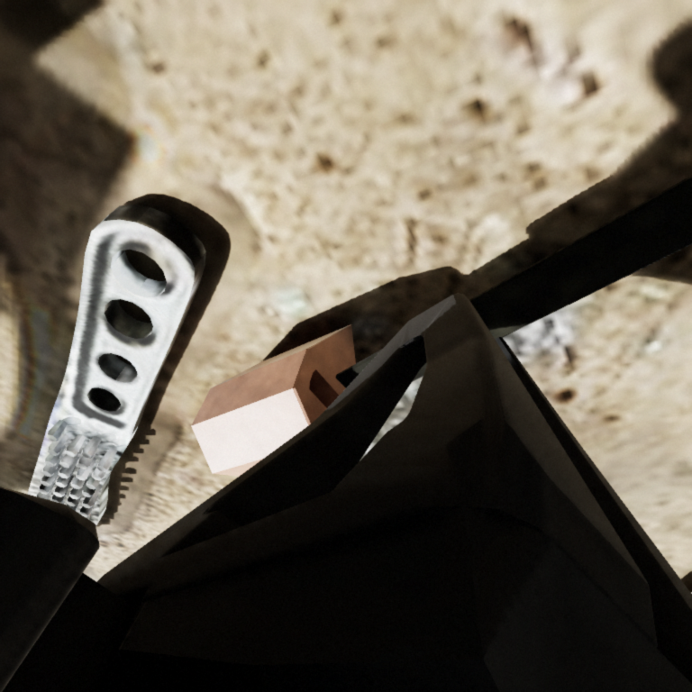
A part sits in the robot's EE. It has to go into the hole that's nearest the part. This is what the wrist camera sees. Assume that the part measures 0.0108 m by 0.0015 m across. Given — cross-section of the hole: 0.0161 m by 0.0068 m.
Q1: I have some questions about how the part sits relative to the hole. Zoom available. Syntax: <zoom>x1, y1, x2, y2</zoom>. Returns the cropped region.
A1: <zoom>280, 340, 400, 460</zoom>
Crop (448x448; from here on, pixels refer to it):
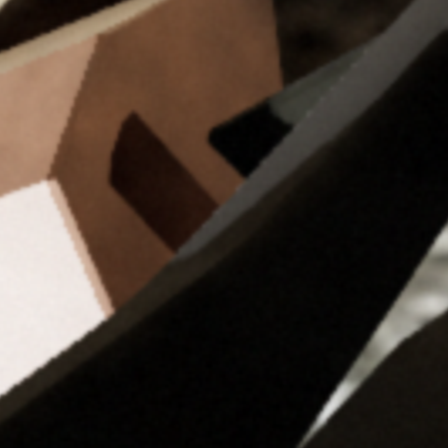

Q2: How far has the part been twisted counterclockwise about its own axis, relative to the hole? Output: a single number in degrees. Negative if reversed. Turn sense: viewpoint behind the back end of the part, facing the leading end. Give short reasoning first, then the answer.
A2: Across its leading end, its midline runs from (204, 135) to (312, 241)
Matched to the hole, that would run from (202, 140) to (314, 236)
So it's rolled about 6° clockwise
Final answer: -6

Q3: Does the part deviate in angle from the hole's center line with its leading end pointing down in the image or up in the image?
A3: down

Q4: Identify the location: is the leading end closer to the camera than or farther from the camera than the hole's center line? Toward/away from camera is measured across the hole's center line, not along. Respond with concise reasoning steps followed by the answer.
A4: Leading end at (259, 189), hole at (187, 218)
Gap along the axis ≈ 4.8 mm
Pushed straight in, it lands at (201, 208)
Its miss has a component of 16.5 px farther from the camera
Scale that way ≈ 8.17 px/mm
Offset = 16.5 / 8.17 = 2.0 mm
Final answer: farther

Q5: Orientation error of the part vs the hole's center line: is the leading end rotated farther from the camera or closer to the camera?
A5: farther

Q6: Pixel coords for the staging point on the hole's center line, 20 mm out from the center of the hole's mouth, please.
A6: (445, 131)

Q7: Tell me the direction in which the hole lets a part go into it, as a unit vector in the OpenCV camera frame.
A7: [-0.81, 0.32, 0.50]
